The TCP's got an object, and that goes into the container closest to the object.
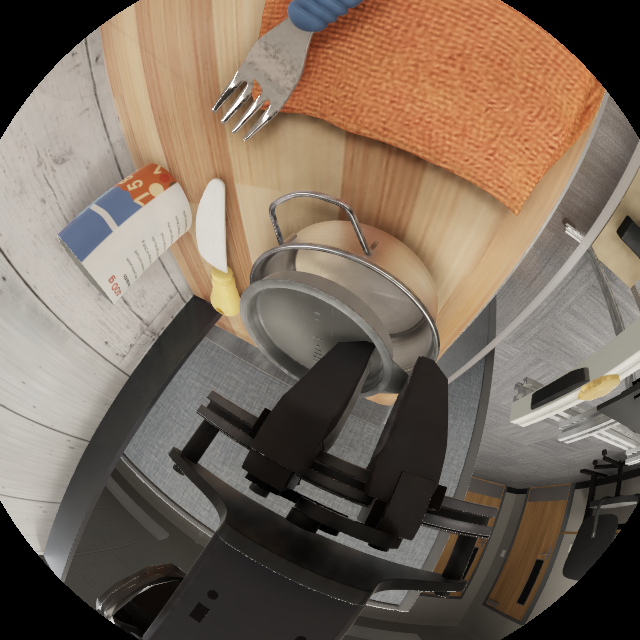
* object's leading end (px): (318, 334)
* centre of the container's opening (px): (335, 330)
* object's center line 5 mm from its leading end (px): (312, 344)
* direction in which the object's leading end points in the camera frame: [0.45, -0.67, 0.59]
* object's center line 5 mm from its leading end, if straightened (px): (312, 345)
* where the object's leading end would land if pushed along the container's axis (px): (333, 308)
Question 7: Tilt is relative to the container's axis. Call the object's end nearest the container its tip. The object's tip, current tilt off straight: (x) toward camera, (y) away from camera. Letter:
y
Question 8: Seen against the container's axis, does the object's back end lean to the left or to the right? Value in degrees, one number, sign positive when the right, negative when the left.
-2
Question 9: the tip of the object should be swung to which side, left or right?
left
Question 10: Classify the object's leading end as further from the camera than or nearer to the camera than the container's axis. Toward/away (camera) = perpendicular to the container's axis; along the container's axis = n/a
nearer
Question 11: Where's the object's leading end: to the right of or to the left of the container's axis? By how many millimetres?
6 mm left
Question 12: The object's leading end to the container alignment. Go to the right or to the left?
right
